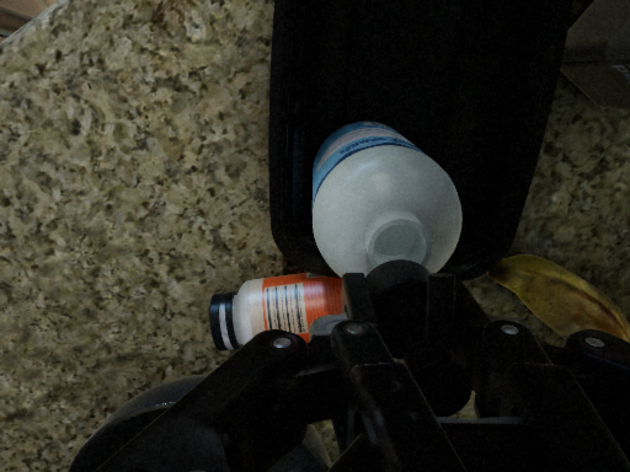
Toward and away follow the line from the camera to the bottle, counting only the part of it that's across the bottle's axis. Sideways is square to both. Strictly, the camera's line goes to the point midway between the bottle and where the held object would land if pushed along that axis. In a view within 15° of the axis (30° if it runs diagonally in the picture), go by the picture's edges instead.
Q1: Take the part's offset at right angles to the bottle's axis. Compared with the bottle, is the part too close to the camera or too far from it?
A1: Too far

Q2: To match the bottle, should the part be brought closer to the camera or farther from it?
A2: Closer

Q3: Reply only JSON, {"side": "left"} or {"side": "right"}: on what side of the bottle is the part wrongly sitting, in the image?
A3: {"side": "left"}
